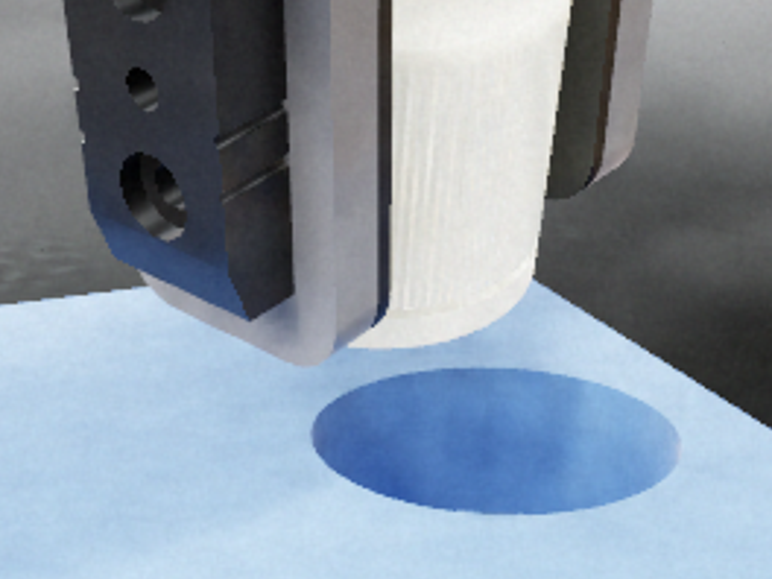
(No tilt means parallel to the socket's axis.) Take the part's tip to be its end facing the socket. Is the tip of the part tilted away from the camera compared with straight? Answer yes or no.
yes
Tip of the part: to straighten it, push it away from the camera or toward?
Toward
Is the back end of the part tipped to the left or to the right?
right
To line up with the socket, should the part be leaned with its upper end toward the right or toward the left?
Its upper end should be leaned toward the left.
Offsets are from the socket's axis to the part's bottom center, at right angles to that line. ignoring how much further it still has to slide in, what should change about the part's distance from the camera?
make it closer
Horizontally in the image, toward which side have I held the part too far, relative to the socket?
The left.
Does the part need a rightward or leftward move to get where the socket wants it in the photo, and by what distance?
Rightward, 11.7 mm
